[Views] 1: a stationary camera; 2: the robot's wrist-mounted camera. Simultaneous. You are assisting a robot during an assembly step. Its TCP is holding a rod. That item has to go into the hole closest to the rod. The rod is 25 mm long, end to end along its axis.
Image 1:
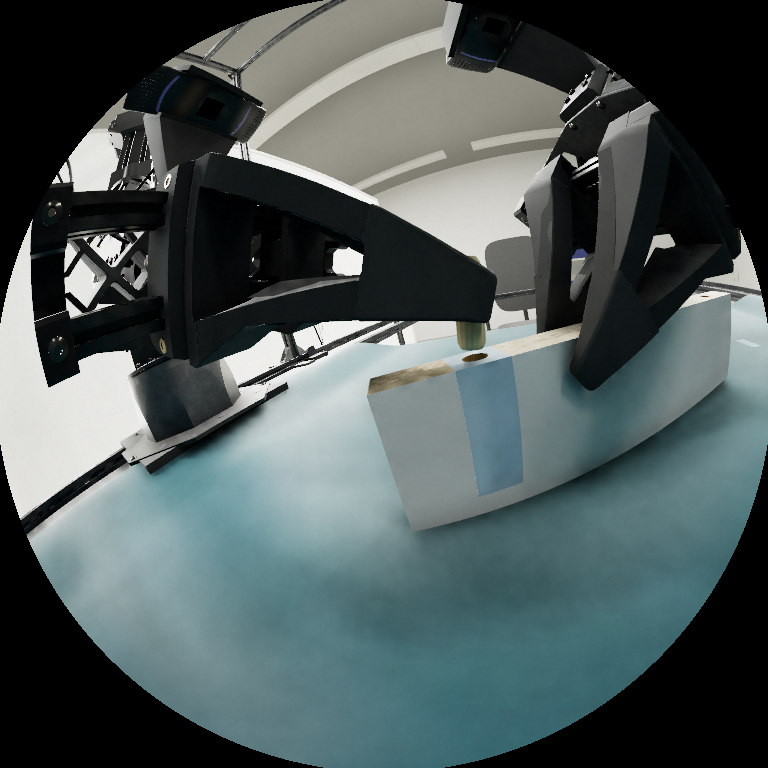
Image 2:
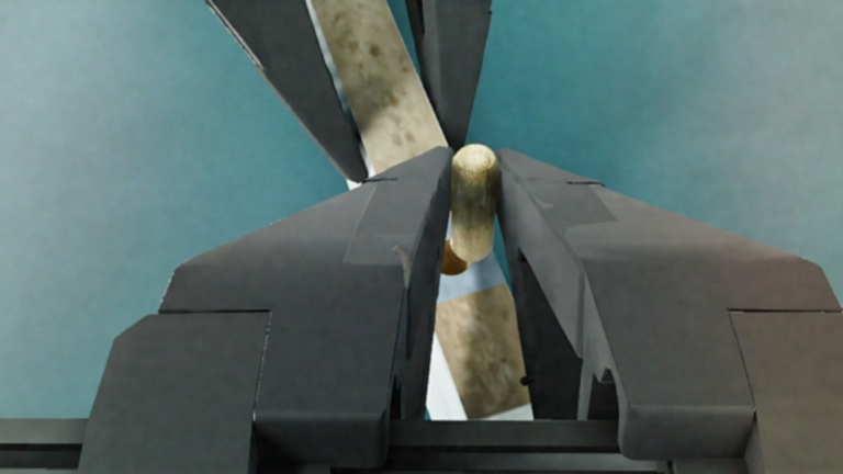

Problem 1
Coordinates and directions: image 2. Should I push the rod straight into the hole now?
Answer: No. Tilt the rod's tail end 8° toward the viewer, pivoting on its lower end. Shift the rod 3.8 mm to the left. Then guide it straight in.
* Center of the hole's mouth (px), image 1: (475, 357)
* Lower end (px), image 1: (471, 347)
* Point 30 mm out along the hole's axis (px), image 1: (452, 255)
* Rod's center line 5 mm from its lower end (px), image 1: (471, 330)
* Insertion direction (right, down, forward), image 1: [0.26, 0.92, 0.28]
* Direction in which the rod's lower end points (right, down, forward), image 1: [0.13, 0.93, 0.34]
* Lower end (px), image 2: (471, 248)
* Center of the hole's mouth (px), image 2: (451, 257)
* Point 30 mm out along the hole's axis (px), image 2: (452, 169)
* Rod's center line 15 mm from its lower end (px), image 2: (474, 196)
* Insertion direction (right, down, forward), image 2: [0.02, 0.51, 0.86]
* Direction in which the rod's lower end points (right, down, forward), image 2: [0.01, 0.62, 0.78]
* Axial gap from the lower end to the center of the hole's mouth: 3.8 mm
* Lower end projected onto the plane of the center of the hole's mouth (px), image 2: (471, 258)
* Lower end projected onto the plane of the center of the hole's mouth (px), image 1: (474, 361)

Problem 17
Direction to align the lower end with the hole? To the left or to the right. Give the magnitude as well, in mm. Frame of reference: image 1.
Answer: 0.4 mm right

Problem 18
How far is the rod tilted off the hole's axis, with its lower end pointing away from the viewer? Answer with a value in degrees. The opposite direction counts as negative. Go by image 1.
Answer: 1
